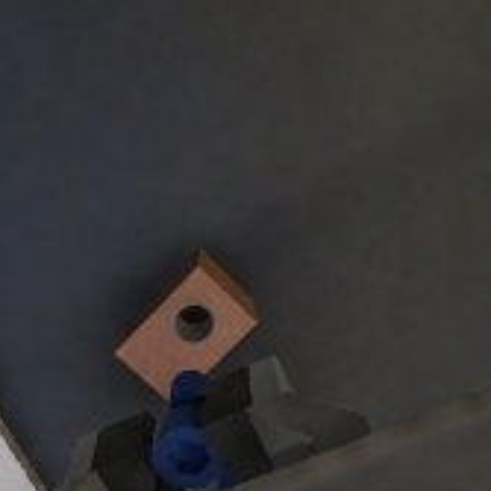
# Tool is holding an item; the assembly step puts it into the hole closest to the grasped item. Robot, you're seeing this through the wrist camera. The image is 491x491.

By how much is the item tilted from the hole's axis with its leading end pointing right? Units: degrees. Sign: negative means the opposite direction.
0

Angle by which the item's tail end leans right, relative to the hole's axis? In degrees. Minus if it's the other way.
0

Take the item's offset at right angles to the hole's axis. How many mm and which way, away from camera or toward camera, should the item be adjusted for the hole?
3.3 mm toward the camera.

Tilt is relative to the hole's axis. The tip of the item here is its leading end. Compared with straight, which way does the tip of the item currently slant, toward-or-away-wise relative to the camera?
Toward the camera

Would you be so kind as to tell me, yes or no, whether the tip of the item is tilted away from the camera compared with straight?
No

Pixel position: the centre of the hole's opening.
[193, 323]

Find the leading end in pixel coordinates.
[190, 386]

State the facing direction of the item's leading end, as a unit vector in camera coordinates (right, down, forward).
[0.04, -0.46, 0.89]

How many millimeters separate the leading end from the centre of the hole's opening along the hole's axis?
Unclear at this size: probably 30 to 49 mm. A closer look would settle it.

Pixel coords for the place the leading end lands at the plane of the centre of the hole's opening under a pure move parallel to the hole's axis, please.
[193, 336]

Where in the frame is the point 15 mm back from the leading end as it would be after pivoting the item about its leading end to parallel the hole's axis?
[189, 414]
